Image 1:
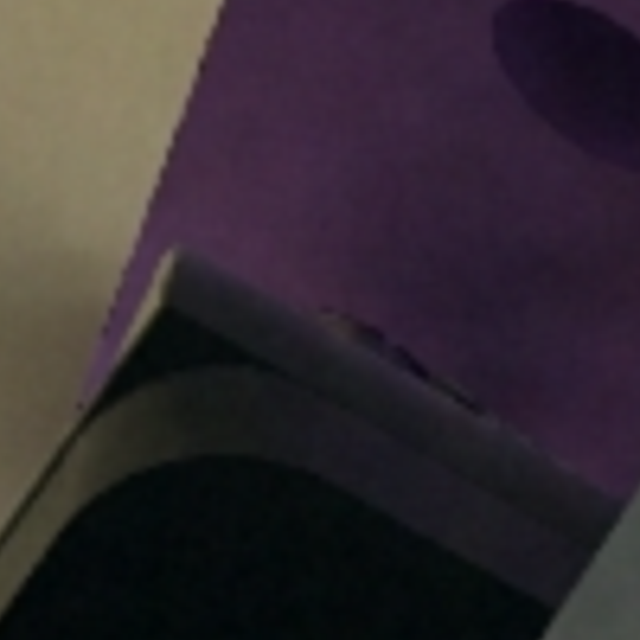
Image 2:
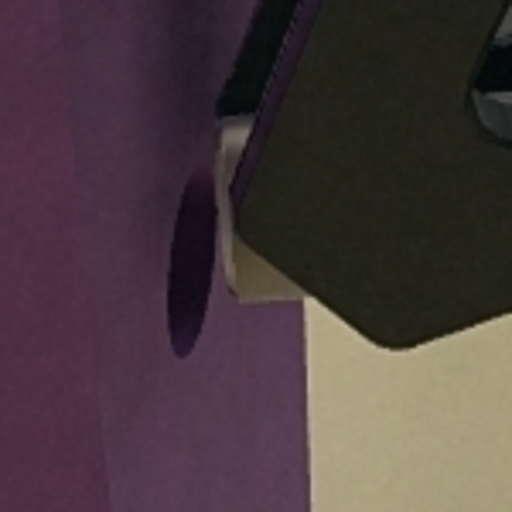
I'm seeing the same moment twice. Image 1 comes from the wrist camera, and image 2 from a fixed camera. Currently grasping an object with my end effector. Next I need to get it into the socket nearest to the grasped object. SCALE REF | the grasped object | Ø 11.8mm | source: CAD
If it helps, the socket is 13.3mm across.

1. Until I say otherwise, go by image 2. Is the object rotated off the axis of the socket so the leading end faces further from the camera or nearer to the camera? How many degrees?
10° nearer

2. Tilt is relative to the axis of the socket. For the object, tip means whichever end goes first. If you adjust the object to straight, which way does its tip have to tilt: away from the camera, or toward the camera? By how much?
Away from the camera, 10 degrees

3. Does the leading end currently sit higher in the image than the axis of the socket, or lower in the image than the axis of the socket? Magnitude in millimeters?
3.5 mm higher

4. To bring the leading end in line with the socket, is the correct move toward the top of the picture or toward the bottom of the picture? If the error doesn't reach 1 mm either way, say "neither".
Down

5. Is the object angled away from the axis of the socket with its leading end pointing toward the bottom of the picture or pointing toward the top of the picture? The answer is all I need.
Down

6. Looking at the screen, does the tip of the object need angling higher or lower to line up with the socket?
Higher

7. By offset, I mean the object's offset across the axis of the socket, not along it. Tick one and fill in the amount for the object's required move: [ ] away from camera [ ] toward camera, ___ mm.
Away from camera, 6.8 mm

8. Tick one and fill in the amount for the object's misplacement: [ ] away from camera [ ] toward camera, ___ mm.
Toward camera, 6.8 mm
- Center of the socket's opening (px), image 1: [379, 372]
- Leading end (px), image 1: [339, 349]
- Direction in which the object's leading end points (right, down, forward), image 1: [0.36, -0.75, 0.56]
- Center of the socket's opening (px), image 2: [193, 261]
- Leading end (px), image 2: [223, 210]
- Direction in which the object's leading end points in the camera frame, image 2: [-0.97, 0.08, 0.24]
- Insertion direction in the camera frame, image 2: [-0.91, -0.10, 0.40]
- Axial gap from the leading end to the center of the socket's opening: 3.1 mm
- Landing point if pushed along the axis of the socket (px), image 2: [175, 205]
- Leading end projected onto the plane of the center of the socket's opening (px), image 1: [365, 316]

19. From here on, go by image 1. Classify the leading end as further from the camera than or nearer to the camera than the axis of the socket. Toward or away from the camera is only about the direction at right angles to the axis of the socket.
Nearer

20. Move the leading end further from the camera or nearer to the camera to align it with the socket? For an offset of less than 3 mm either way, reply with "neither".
Further

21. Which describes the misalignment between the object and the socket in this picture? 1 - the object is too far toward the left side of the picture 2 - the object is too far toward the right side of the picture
1
